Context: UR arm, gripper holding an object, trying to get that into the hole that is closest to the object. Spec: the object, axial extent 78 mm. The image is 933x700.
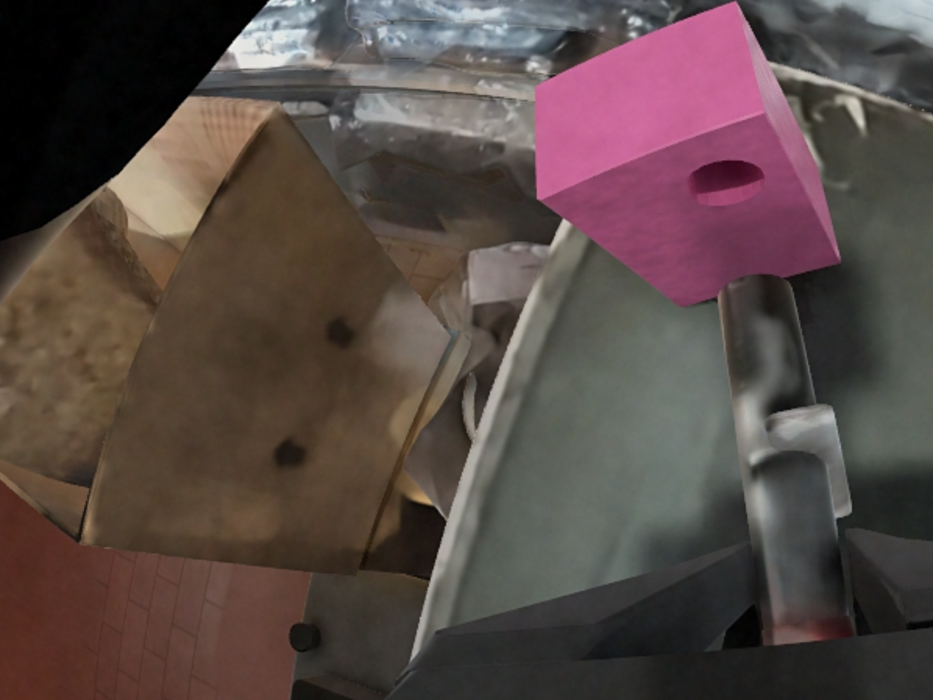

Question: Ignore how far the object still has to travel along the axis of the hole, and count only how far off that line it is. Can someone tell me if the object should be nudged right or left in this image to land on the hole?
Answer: It should be nudged left.

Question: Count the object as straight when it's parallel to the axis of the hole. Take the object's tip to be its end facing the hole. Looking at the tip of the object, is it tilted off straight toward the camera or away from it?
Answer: Away
